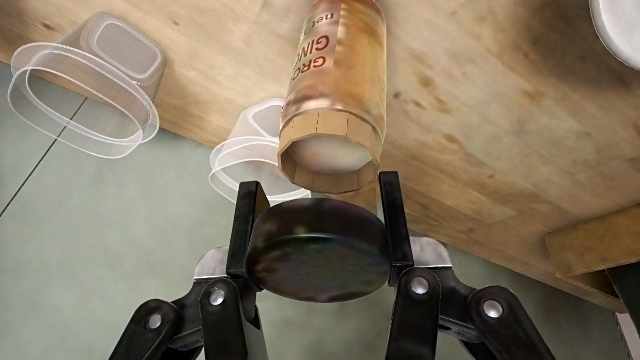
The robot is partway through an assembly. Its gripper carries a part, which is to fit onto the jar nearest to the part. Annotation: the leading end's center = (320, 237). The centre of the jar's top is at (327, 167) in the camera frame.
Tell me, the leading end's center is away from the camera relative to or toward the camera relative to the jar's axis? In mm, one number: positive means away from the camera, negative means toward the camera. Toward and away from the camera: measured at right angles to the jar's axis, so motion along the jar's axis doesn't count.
+0.6

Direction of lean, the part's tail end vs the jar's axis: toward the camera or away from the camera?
Toward

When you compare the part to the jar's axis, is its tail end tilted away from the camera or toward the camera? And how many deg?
Toward, 7°

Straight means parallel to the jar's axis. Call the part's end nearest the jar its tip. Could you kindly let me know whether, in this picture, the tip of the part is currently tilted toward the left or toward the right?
The tip is tilted toward the left.

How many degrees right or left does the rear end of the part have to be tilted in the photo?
3° left.

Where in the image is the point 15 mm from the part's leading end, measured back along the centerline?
(318, 276)

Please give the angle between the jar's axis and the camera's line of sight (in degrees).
54°

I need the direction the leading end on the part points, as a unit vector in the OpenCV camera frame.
[0.04, -0.76, 0.65]

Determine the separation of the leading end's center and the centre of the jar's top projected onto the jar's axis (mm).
31.0 mm

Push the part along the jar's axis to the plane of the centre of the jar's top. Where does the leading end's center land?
(327, 167)
